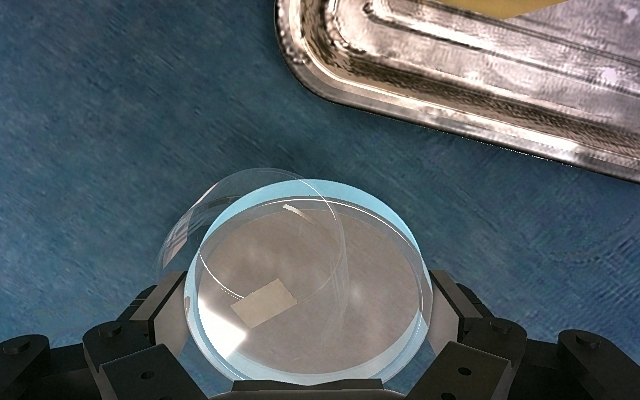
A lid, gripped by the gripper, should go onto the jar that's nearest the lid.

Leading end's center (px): [309, 287]
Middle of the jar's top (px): [245, 305]
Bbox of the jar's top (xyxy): [151, 217, 340, 383]
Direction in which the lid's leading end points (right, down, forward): [0.00, -0.38, 0.93]
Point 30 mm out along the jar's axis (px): [227, 355]
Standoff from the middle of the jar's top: 9.0 mm
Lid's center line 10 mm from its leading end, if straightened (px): [308, 301]
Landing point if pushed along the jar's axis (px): [310, 275]
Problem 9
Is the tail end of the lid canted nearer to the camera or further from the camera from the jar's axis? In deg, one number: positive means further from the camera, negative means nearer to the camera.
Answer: 4.5
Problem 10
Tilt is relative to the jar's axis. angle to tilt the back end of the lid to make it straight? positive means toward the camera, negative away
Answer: +4.5°
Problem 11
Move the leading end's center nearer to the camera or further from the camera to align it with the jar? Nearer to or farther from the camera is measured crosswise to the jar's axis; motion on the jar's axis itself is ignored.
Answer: Further
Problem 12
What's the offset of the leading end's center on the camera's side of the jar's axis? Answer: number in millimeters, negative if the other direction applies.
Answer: 19.2
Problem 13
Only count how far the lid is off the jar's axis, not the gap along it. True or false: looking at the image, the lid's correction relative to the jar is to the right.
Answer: False
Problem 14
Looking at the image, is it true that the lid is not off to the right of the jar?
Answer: No
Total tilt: 4.9°
